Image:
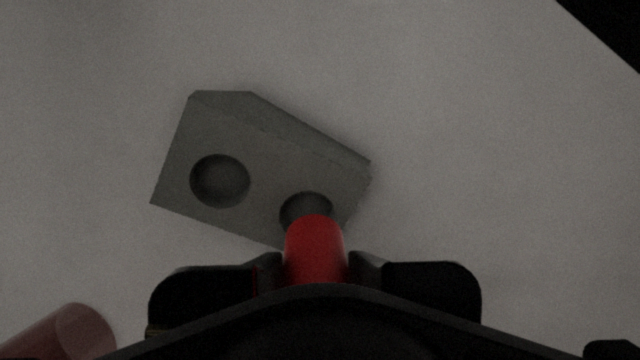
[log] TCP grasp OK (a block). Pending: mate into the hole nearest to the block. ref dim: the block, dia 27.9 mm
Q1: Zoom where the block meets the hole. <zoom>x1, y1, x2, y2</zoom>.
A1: <zoom>230, 160, 400, 330</zoom>
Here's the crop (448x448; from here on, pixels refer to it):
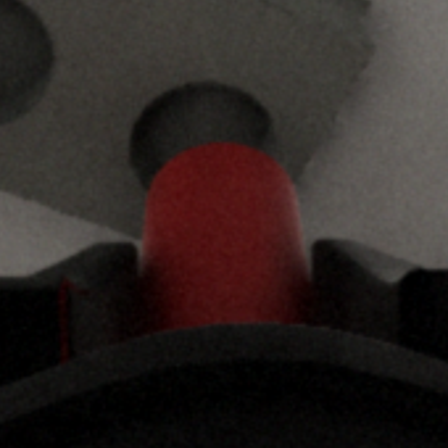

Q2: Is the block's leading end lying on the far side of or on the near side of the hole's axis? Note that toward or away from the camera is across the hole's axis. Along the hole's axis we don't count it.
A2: Far side

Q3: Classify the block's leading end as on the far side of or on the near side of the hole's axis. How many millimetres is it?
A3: Far side, 4.3 mm

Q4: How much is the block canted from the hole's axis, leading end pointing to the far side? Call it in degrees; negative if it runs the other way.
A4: -1

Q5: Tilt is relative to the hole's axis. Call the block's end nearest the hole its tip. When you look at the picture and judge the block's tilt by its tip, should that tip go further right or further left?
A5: The tip should go further left.

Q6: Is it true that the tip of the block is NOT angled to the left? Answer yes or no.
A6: yes
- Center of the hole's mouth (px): (203, 148)
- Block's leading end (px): (221, 206)
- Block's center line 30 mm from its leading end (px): (225, 314)
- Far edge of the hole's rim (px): (212, 210)
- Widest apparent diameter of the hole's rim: 148 px
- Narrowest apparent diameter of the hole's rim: 128 px
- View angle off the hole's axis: 30°
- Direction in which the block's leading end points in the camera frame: [-0.03, -0.42, 0.91]
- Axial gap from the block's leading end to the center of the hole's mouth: 14.5 mm
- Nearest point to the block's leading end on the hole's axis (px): (208, 188)
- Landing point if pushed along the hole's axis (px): (215, 166)
